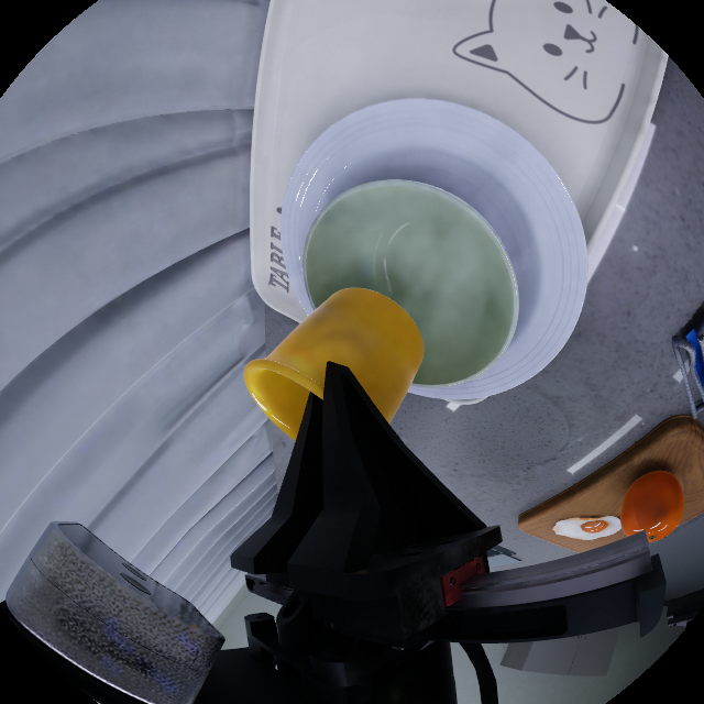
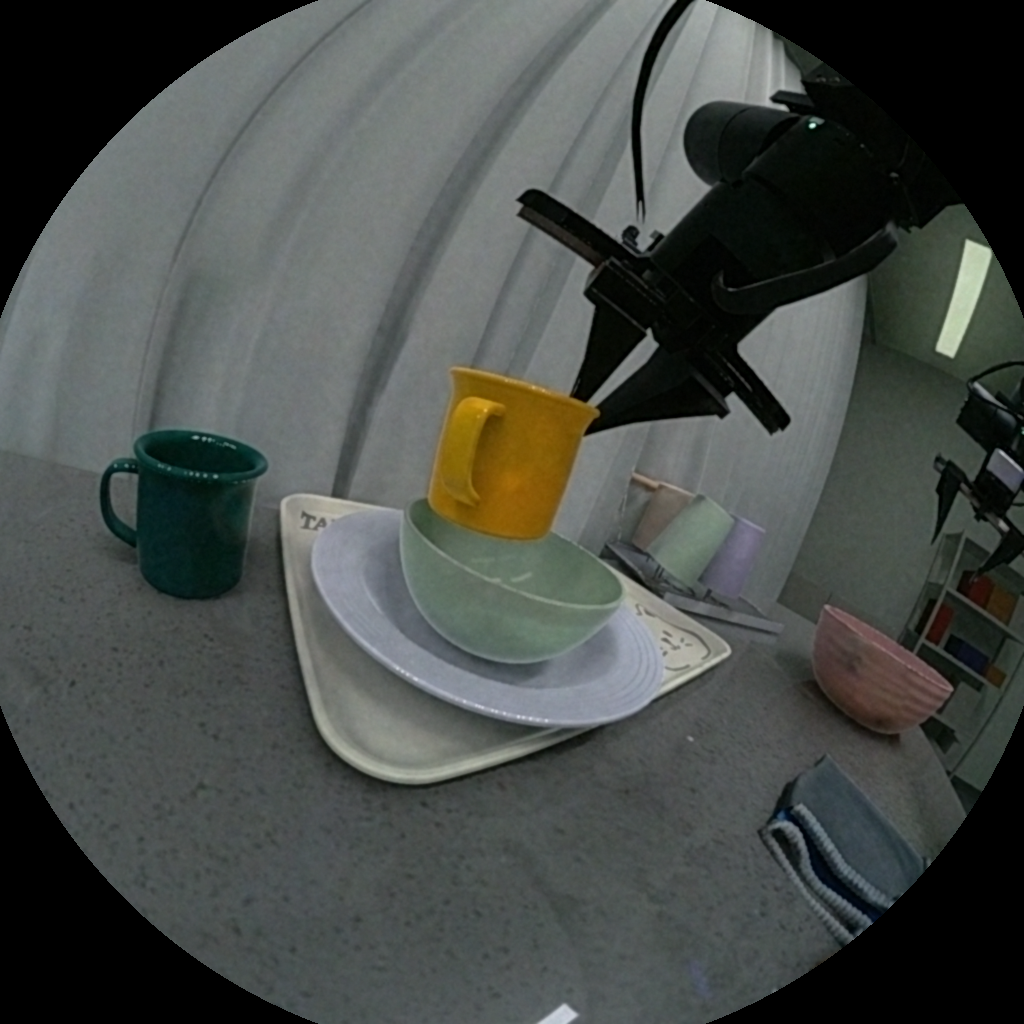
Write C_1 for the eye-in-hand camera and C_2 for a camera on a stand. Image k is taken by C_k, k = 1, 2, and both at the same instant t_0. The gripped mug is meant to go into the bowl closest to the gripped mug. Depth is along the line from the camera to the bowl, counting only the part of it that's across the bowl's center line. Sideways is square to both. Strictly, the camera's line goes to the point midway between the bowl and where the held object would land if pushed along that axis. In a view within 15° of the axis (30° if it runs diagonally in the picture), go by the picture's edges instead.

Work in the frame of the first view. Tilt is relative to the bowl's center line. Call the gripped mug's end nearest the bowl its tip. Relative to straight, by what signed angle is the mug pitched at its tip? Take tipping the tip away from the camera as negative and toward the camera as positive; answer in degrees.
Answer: +6°
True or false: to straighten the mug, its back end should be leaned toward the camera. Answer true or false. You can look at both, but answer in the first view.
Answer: true
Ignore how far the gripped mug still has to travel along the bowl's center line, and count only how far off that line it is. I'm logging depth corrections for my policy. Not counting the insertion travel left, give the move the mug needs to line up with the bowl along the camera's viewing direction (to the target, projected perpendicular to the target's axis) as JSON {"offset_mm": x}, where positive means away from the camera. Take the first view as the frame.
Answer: {"offset_mm": -24.2}
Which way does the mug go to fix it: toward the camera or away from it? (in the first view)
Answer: Toward the camera, 24.2 mm.
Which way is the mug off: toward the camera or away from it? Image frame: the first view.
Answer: Away from the camera, 24.2 mm.
